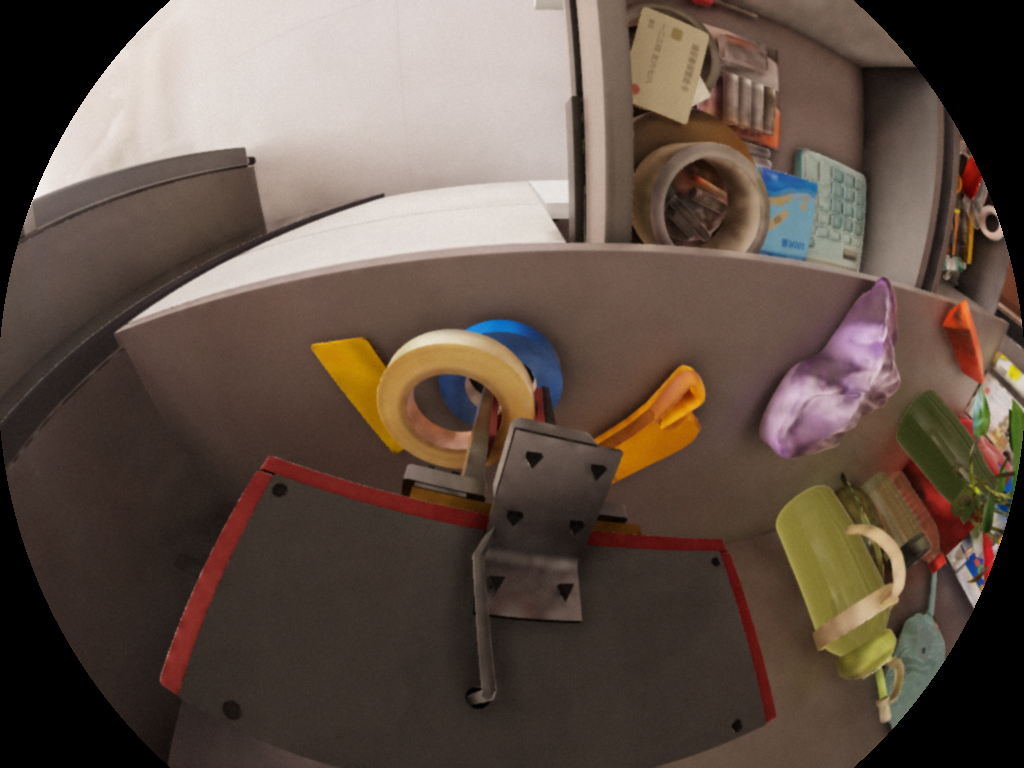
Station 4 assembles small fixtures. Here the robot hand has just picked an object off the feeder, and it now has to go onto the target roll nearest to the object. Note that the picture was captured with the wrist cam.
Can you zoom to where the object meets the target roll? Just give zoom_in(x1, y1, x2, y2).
zoom_in(340, 200, 650, 510)
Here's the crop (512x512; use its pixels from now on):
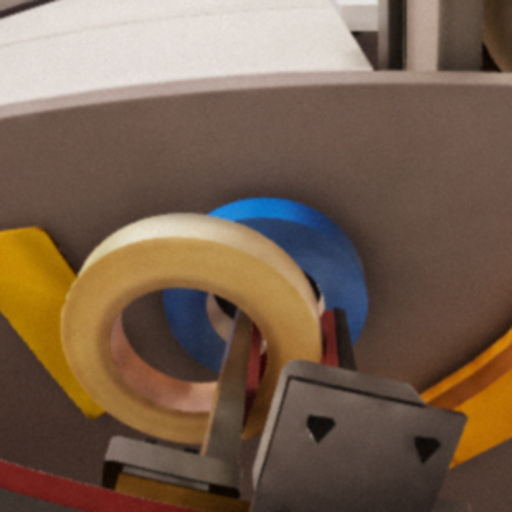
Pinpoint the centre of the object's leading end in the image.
[194, 326]
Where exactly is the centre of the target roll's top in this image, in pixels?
[265, 309]
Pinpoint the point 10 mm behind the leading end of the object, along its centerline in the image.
[189, 348]
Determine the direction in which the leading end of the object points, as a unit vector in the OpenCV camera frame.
[0.02, -0.57, 0.82]
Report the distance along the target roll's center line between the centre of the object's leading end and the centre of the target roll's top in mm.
31.3 mm
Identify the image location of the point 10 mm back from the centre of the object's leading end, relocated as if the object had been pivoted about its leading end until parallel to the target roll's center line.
[189, 348]
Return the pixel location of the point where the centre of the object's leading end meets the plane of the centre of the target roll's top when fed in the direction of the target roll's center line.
[207, 269]
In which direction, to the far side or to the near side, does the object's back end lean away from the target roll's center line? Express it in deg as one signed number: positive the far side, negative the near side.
-1
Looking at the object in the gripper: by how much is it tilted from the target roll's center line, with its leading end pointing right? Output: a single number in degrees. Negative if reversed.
0
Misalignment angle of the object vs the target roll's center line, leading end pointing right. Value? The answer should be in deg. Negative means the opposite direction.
0
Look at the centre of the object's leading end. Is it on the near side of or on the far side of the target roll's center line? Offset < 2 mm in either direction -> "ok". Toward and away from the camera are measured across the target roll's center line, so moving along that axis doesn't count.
near side
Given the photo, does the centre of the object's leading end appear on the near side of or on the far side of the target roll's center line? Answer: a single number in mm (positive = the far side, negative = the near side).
-12.7
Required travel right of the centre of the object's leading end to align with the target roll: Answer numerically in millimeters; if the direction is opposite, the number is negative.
21.4
